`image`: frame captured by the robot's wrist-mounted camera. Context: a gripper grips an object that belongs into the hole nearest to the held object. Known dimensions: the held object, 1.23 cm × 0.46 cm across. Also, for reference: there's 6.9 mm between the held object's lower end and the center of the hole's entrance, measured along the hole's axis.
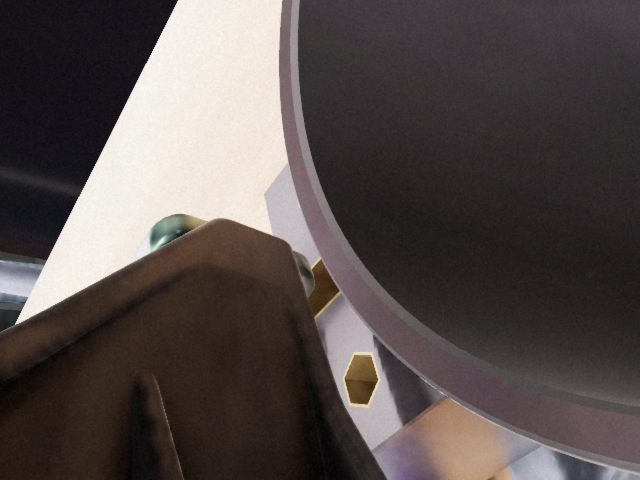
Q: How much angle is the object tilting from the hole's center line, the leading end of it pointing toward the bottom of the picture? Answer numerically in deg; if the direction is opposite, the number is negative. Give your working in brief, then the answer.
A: Leading end at (299, 295)
20 mm back along its center line: (182, 259)
If it were straight, that would be at (176, 273)
The difference has a component of 14.4 px toward the top of the picture
At about 7.37 px/mm, that's 14.4 / 7.37 = 2.0 mm
Its back end leans asin(2.0 / 20) = 6° that way, so its leading end points toward the bottom of the picture
Answer: 6
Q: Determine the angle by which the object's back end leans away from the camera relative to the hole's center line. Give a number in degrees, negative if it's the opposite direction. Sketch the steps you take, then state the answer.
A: Leading end at (299, 295)
20 mm back along its center line: (182, 259)
If it were straight, that would be at (176, 273)
The difference has a component of 1.8 px nearer to the camera
At about 2.81 px/mm, that's 1.8 / 2.81 = 0.6 mm
Its back end leans asin(0.6 / 20) = 2° that way, so its leading end points further from the camera
Answer: -2
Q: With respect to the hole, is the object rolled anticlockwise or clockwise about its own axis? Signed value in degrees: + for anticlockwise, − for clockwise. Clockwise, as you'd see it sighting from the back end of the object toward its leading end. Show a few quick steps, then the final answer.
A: Across its leading end, its midline runs from (281, 317) to (319, 271)
Matched to the hole, that would run from (280, 313) to (320, 275)
So it's rolled about 9° anticlockwise
Answer: 9
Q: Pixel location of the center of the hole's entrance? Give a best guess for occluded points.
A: (332, 272)
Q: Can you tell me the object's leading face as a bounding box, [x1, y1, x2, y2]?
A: [277, 261, 323, 328]
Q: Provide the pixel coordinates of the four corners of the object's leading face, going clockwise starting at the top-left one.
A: (315, 261), (323, 283), (284, 328), (277, 306)
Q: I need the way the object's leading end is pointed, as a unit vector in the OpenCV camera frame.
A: [0.78, 0.28, 0.55]
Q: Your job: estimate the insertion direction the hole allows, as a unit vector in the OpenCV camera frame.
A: [0.82, 0.19, 0.53]
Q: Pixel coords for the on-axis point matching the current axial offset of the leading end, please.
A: (295, 265)
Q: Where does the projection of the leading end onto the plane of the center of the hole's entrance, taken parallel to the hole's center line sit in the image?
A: (337, 301)
